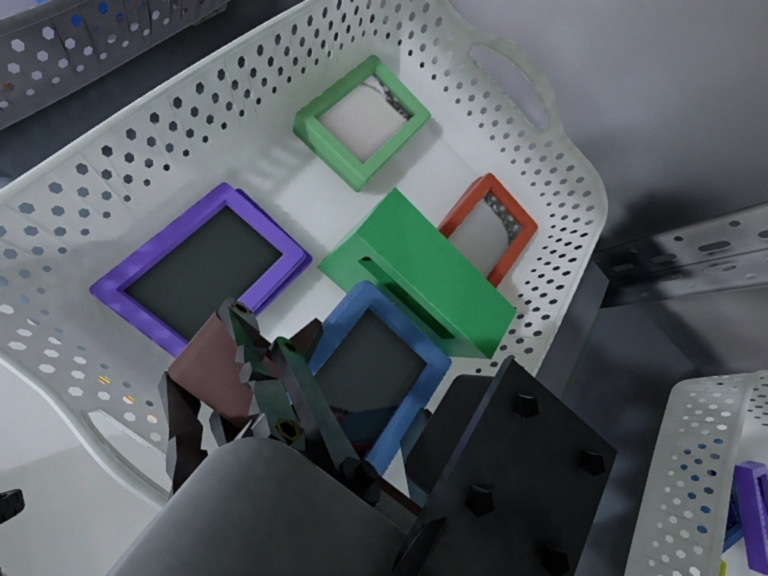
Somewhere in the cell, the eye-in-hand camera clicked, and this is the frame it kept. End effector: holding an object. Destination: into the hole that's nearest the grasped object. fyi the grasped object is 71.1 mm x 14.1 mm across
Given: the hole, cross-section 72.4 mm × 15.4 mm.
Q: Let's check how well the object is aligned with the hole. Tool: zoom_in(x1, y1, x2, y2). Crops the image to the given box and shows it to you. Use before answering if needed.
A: zoom_in(280, 180, 560, 460)
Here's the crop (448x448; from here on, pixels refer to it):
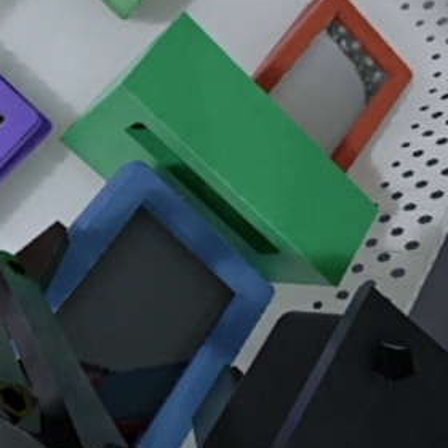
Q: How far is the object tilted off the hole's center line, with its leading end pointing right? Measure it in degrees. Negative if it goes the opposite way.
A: 1
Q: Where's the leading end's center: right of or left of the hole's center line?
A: right
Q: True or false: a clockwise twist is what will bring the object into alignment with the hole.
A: False
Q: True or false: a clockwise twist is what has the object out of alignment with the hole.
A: True
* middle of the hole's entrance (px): (204, 192)
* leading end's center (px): (204, 226)
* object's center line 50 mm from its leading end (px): (117, 346)
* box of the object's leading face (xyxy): [125, 155, 280, 289]
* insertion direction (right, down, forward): [0.56, -0.74, 0.38]
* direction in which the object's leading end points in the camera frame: [0.58, -0.73, 0.37]
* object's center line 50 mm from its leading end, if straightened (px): (120, 348)
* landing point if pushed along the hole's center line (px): (220, 201)
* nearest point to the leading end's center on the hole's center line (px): (187, 216)
